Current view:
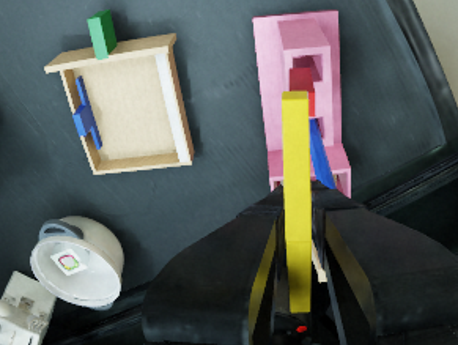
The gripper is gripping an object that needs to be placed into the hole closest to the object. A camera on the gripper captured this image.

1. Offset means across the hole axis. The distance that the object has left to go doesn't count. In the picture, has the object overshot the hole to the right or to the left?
It has overshot to the left.
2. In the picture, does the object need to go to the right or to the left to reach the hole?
It needs to go to the right.
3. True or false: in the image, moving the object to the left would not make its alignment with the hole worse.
False
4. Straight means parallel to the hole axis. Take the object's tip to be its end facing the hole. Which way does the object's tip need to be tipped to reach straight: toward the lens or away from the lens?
Toward the lens, by 8.2°.
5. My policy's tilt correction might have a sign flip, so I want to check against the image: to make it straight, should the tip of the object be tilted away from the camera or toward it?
The tip should be tilted toward the camera.
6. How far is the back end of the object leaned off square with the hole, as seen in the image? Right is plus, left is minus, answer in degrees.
-2.2°
